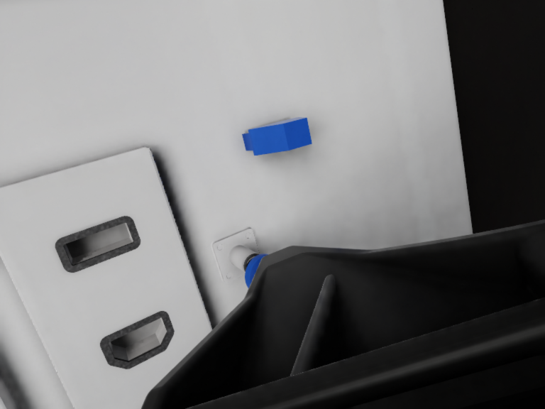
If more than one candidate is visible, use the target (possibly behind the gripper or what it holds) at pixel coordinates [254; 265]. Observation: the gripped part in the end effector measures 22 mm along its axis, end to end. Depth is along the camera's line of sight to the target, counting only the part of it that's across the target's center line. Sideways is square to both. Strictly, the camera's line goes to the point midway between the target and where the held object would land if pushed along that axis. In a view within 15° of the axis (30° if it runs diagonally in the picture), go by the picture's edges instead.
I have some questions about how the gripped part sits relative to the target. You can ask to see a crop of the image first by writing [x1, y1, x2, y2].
[210, 230, 310, 330]
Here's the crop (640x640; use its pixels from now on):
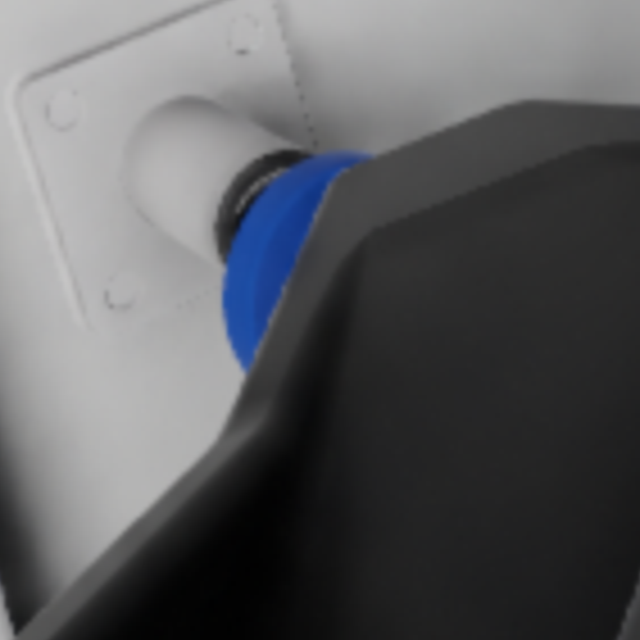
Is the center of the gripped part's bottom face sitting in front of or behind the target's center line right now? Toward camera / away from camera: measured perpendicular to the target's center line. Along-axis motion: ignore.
Behind
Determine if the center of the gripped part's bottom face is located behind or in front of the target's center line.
Behind
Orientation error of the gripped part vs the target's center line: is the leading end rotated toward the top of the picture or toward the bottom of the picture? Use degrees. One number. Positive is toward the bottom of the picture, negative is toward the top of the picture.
6.7
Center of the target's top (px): (286, 225)
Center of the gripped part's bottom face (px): (332, 279)
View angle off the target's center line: 29.5°
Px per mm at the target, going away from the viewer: 15.4
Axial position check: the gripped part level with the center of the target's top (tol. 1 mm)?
No
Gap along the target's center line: 0.4 cm
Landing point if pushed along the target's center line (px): (300, 259)
